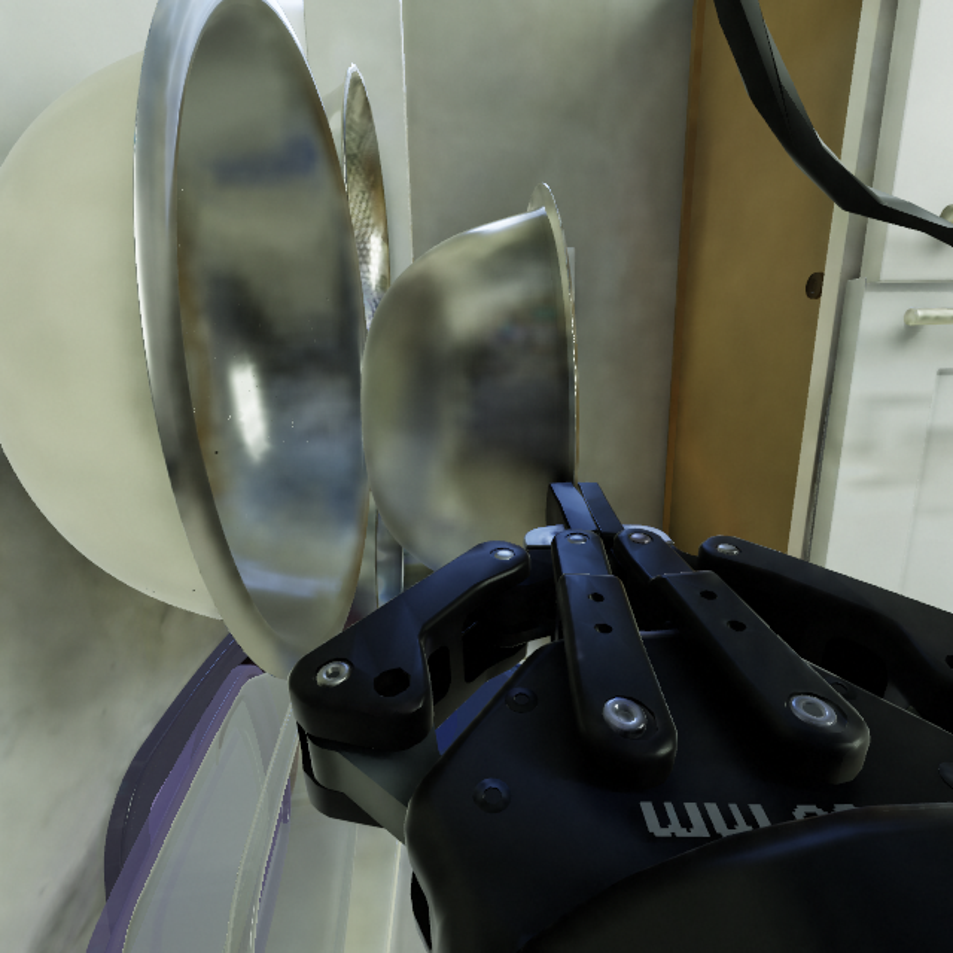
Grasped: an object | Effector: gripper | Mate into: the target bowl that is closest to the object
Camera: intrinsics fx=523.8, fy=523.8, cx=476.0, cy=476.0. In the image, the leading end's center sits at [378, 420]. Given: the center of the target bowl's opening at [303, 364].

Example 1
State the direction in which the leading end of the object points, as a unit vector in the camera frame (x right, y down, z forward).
[-1.00, 0.03, -0.02]
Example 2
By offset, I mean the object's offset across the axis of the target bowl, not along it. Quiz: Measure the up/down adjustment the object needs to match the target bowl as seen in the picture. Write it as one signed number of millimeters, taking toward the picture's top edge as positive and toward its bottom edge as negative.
+27.6 mm
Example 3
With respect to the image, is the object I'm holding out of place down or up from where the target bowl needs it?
down
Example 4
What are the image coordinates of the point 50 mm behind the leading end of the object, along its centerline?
[481, 418]
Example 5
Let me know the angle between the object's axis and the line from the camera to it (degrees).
81°
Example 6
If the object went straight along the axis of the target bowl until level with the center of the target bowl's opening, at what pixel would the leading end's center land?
[305, 422]
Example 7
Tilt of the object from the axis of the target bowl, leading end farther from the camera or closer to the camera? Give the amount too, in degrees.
farther, 1°
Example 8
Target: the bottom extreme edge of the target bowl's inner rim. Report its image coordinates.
[322, 609]
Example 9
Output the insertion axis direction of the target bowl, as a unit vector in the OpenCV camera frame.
[-1.00, 0.03, -0.03]
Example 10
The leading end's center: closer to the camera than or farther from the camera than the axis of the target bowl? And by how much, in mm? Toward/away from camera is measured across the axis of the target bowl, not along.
Hard to tell from this view: somewhere between 11.0 mm closer and 0.0 mm. A closer look or another angle would help.
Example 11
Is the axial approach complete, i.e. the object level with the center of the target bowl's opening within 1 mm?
no
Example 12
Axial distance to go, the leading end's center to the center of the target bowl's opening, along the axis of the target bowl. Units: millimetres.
34.9 mm
